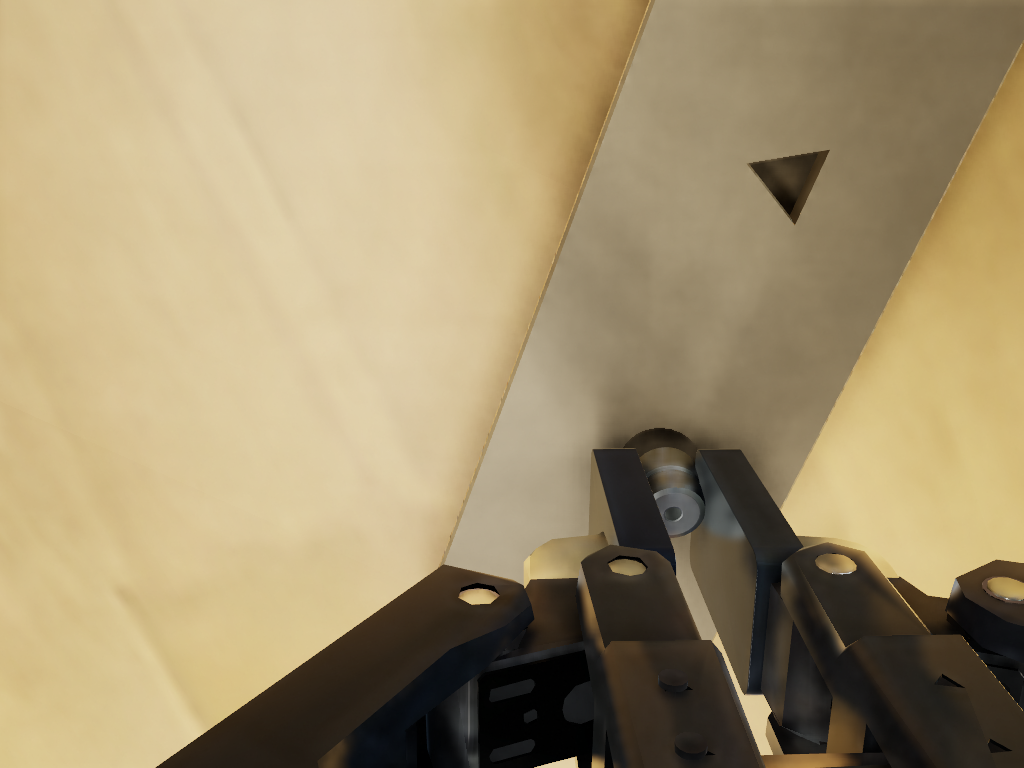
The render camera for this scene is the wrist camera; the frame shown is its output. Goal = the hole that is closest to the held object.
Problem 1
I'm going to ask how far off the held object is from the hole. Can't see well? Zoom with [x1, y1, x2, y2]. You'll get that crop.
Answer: [570, 380, 740, 550]
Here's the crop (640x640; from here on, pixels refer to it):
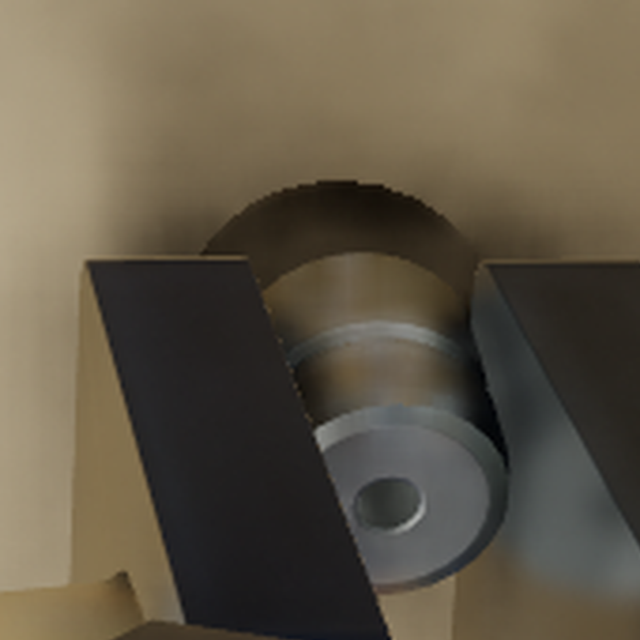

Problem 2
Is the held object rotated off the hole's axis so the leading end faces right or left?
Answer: Left

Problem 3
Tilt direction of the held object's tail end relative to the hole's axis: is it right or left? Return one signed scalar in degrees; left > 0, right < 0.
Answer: -8

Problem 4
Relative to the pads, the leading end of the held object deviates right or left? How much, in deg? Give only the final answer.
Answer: 0°

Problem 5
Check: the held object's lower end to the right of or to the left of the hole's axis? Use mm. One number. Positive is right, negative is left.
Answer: 0.5

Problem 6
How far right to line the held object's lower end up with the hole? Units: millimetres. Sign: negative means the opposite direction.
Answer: -0.5

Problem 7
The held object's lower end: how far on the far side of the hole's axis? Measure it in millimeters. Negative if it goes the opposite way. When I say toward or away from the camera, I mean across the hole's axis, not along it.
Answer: -0.3

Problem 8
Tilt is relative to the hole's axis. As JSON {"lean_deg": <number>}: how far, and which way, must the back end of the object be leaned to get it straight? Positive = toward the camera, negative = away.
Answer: {"lean_deg": 10}

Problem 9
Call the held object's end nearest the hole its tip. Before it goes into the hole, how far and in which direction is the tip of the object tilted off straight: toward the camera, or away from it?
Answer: 10° toward the camera

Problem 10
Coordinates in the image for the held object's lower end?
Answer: x=350, y=347

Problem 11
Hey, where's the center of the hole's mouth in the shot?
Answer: x=339, y=324

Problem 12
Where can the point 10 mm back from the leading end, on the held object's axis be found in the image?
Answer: x=385, y=491

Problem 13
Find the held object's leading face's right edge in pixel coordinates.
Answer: x=472, y=337

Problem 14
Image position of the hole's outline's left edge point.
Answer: x=181, y=324

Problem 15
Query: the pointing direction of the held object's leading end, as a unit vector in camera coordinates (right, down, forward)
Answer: [-0.02, -0.52, 0.85]

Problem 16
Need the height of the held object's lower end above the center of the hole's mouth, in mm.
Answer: 2.8

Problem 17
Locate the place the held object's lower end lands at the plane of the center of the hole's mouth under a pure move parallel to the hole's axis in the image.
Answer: x=350, y=319

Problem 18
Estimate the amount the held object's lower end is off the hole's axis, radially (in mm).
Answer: 0.6
